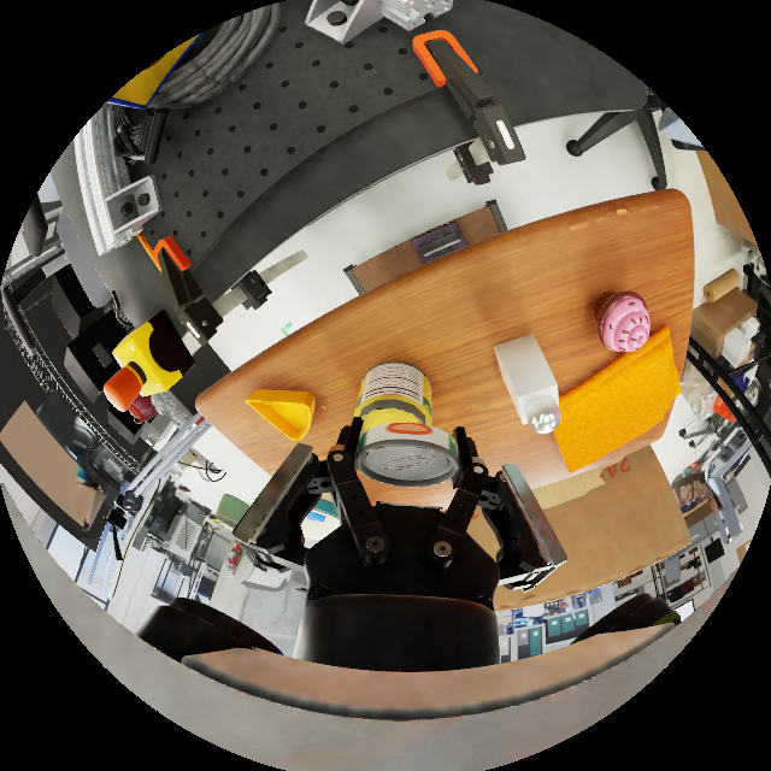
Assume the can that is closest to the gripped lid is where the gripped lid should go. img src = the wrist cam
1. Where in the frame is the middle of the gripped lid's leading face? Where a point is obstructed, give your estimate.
[408, 449]

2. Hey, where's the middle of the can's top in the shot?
[391, 432]

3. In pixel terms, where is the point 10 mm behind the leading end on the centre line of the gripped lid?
[407, 463]

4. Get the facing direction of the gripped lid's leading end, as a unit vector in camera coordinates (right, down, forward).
[0.11, -0.75, 0.65]

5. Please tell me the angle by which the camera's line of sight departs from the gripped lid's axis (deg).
62

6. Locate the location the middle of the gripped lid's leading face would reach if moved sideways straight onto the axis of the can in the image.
[387, 466]

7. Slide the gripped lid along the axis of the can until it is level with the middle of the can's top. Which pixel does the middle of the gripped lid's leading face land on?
[410, 414]

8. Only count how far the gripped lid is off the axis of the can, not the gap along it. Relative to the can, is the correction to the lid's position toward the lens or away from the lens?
Away from the lens

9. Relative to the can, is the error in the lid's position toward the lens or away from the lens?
Toward the lens

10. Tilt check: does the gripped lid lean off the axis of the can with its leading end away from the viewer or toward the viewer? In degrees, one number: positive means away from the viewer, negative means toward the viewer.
-9
